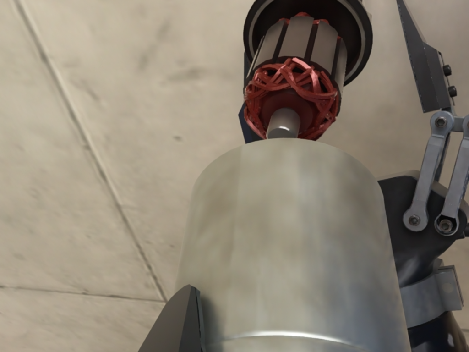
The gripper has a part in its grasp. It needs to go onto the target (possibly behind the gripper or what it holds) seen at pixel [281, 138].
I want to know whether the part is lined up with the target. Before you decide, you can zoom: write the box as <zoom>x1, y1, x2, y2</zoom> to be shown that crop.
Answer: <zoom>130, 82, 400, 352</zoom>
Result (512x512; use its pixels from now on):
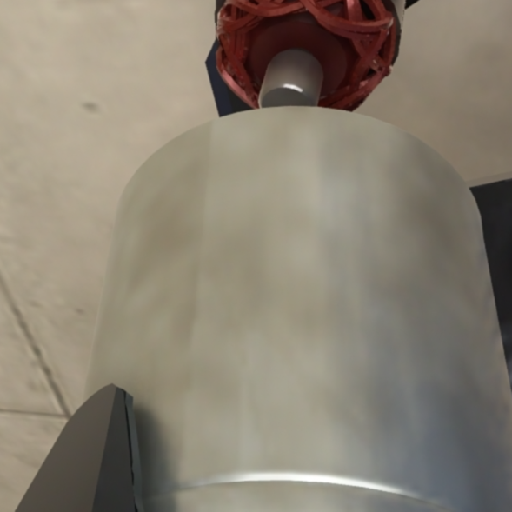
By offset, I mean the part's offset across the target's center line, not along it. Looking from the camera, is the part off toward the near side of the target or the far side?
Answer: Near side
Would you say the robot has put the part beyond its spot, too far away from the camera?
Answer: No
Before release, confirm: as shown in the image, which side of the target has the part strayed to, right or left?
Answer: Right
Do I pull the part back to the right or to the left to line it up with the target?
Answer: left
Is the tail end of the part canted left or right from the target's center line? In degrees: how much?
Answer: 8.7° right
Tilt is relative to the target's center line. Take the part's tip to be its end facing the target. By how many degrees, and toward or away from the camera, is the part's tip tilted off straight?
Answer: 1.6 degrees, away from the camera.
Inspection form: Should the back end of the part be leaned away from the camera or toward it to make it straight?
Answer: The back end should be leaned 1.6° away from the camera.
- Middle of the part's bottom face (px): (294, 246)
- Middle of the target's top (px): (286, 107)
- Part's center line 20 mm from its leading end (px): (293, 346)
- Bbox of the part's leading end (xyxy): [112, 105, 482, 355]
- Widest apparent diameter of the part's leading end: 369 px
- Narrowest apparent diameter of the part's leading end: 250 px
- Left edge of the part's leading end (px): (113, 223)
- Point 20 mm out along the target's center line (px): (268, 176)
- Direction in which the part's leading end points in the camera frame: [0.07, -0.69, 0.72]
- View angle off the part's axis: 47.3°
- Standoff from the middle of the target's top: 39 mm
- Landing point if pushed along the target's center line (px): (326, 96)
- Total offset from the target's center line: 8 mm
